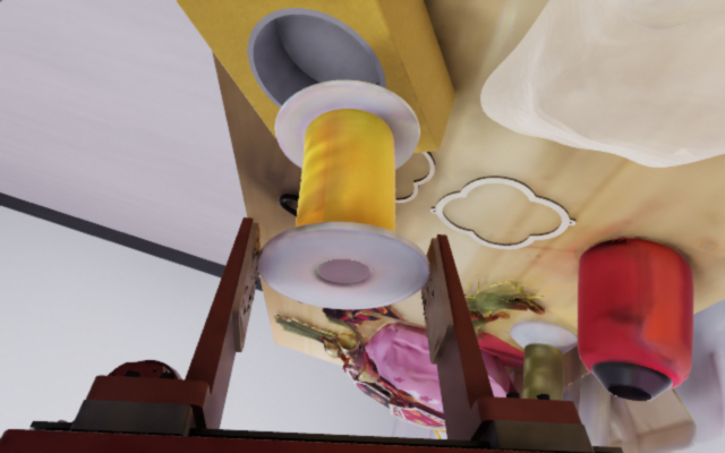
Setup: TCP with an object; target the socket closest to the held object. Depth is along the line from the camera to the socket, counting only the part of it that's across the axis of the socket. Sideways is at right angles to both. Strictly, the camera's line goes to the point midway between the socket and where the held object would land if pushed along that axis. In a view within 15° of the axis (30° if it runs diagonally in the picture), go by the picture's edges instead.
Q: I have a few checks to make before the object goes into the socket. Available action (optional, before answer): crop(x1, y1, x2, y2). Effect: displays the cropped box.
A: crop(180, 0, 620, 440)
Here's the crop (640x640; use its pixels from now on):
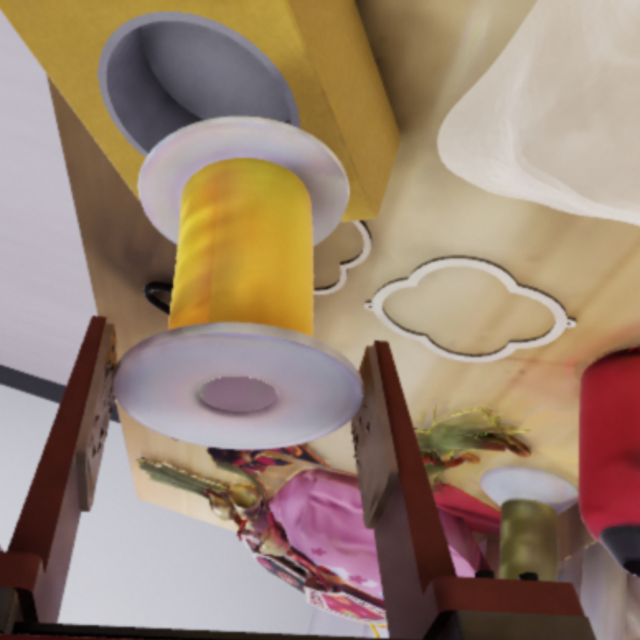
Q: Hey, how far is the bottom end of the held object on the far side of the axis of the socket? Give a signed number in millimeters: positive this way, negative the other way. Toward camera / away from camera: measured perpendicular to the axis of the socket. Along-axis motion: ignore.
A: -22
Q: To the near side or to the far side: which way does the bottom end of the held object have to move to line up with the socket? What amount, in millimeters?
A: 22 mm to the far side
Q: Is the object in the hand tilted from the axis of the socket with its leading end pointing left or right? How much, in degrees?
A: 15 deg left
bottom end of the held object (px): (243, 195)
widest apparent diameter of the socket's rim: 200 px
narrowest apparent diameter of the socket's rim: 142 px
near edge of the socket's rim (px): (229, 36)
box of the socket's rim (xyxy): [106, 20, 291, 183]
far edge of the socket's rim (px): (172, 169)
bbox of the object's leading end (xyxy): [138, 113, 349, 257]
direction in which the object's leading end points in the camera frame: [0.03, -0.85, 0.52]
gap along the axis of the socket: 42 mm
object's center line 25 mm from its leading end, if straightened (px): (214, 259)
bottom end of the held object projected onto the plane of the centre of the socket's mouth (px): (285, 103)
